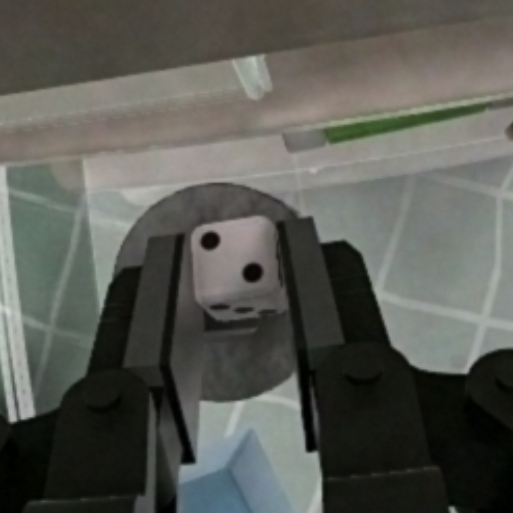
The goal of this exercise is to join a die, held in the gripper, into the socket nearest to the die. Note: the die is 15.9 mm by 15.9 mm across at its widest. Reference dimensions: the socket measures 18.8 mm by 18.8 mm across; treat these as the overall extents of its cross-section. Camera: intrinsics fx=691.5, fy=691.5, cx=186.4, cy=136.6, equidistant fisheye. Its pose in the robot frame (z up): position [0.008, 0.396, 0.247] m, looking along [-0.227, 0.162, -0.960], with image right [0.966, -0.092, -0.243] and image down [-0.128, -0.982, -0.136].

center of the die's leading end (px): (249, 282)
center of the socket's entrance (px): (216, 294)
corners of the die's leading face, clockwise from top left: (210, 253), (283, 241), (291, 313), (215, 324)
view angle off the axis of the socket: 13 deg
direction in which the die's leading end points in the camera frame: [0.30, 0.48, 0.82]
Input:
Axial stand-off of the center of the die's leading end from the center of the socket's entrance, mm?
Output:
Can't tell exactly when looking along the axis: probably 4 to 20 mm. A look from the side would settle it.
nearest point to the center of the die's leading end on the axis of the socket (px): (204, 299)
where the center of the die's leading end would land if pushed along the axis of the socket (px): (258, 278)
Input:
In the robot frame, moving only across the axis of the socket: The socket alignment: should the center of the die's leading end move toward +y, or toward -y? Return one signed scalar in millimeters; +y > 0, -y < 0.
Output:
-2.6
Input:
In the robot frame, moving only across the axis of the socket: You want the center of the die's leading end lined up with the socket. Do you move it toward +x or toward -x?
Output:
-x
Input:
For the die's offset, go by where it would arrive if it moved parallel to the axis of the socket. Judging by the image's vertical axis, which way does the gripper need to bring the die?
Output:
Down
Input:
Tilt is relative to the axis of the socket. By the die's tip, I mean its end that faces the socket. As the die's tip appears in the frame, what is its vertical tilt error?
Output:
Tip tilted down
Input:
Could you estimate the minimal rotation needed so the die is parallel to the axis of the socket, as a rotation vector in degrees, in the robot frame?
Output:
[22, 2, 0]
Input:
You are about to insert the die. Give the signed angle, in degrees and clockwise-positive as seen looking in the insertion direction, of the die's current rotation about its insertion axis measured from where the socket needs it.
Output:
-3°
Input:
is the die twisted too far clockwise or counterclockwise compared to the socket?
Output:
counterclockwise
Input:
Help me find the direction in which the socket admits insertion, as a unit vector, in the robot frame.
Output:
[0.00, 0.00, -1.00]
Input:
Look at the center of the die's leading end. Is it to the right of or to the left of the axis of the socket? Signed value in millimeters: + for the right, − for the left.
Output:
9.4
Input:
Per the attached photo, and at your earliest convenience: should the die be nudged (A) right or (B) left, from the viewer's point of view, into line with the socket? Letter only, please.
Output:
B
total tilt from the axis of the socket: 22 deg
